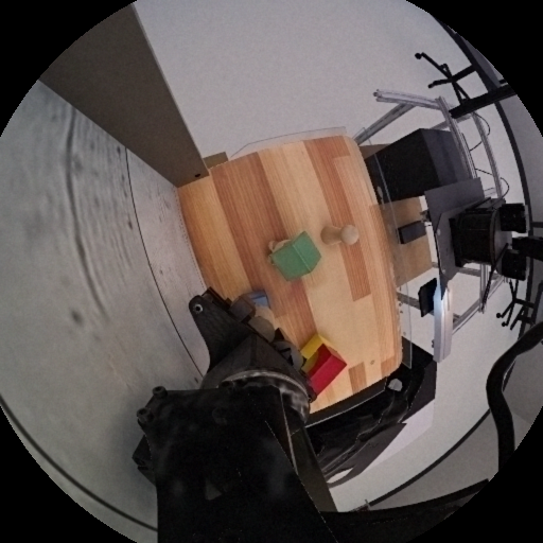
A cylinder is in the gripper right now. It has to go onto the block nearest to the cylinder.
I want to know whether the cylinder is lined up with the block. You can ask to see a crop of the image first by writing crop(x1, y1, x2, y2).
crop(210, 250, 320, 360)
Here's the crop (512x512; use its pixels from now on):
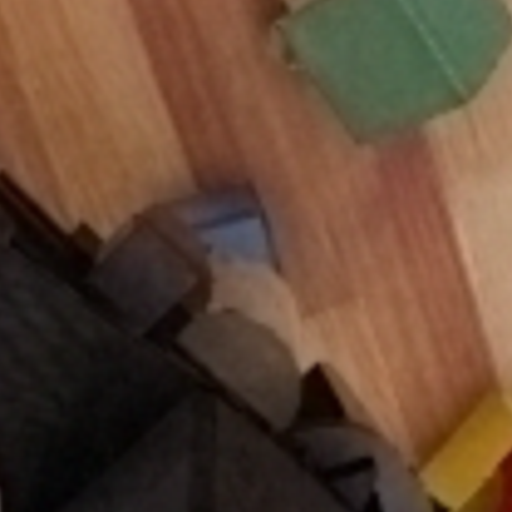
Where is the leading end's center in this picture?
(223, 322)
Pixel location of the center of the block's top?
(219, 285)
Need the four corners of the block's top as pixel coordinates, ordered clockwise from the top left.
(140, 240), (265, 207), (295, 328), (175, 360)
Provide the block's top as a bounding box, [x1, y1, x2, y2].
[140, 207, 295, 360]
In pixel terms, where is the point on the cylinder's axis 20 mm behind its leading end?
(217, 366)
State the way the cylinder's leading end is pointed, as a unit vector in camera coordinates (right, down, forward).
[0.00, -0.16, 0.99]
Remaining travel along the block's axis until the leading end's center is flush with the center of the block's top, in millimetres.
Unclear from this far: probably 24 to 47 mm. A closer look would help.
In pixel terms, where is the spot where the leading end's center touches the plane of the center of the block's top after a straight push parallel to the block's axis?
(212, 270)
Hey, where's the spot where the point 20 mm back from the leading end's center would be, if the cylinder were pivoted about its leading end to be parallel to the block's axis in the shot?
(232, 364)
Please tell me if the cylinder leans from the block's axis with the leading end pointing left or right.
right
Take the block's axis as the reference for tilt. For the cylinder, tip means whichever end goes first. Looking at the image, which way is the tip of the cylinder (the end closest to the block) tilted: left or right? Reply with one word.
right
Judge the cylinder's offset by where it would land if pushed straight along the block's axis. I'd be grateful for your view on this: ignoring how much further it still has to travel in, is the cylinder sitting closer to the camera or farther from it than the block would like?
closer
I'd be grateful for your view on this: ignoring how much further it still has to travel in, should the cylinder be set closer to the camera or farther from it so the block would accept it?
farther
